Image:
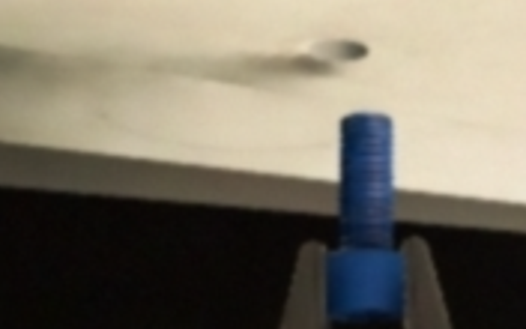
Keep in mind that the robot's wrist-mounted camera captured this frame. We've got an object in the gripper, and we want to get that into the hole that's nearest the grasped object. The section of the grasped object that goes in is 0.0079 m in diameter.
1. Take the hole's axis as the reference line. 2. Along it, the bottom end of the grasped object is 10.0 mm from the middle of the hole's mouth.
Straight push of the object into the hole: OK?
No. Tilt the object's back end 3° further from the camera, pivoting on its leading end. Shift the object 4.5 mm to the left and 2.2 mm nearer to the camera. Then guide it straight in.
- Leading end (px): (367, 121)
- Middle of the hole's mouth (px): (338, 51)
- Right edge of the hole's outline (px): (368, 52)
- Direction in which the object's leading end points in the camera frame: [-0.02, -0.93, 0.36]
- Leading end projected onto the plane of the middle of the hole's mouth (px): (368, 57)
